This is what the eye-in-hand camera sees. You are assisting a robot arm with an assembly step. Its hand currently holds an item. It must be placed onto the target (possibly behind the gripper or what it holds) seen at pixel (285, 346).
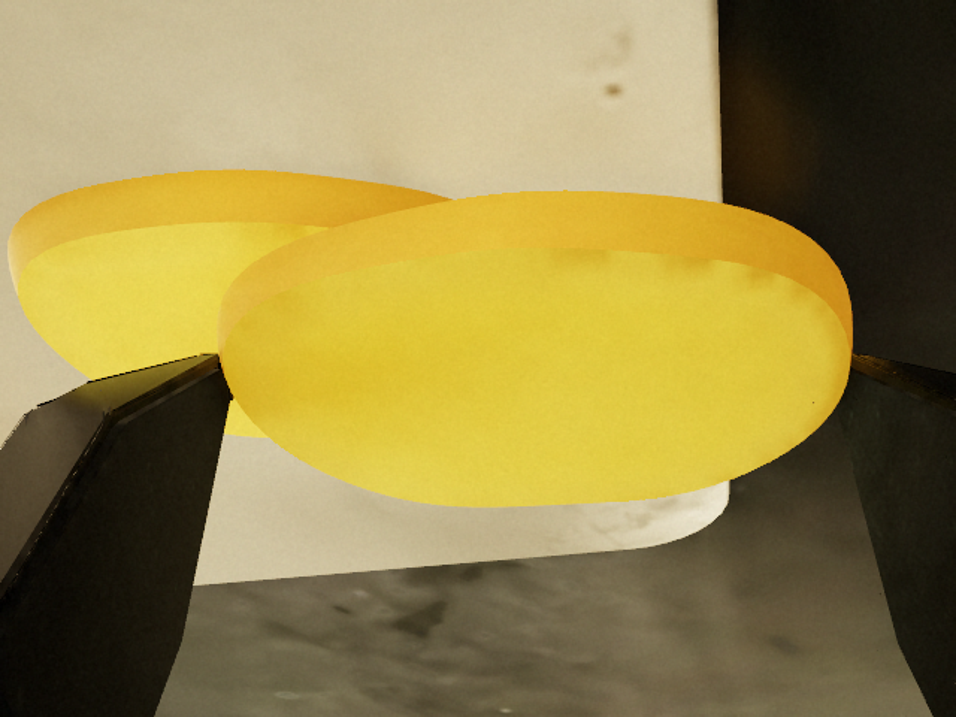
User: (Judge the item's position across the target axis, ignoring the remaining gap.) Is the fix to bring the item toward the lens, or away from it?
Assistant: Away from the lens, 8.2 mm.
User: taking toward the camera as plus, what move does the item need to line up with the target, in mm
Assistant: -8.2 mm
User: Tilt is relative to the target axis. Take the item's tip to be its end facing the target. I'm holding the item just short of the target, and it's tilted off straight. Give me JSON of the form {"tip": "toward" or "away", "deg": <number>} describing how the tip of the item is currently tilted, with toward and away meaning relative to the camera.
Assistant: {"tip": "away", "deg": 2}
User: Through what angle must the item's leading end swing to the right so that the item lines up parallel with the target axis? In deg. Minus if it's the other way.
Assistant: 1
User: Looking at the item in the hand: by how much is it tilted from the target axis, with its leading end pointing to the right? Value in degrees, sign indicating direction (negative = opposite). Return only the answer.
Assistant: -1
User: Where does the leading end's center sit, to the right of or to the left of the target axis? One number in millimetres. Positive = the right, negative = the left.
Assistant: 29.8
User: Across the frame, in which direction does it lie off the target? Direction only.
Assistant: right
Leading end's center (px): (532, 359)
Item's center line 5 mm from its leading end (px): (534, 393)
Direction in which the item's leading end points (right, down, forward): [0.00, -0.78, 0.62]
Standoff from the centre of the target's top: 5.2 mm
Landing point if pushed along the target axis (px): (531, 324)
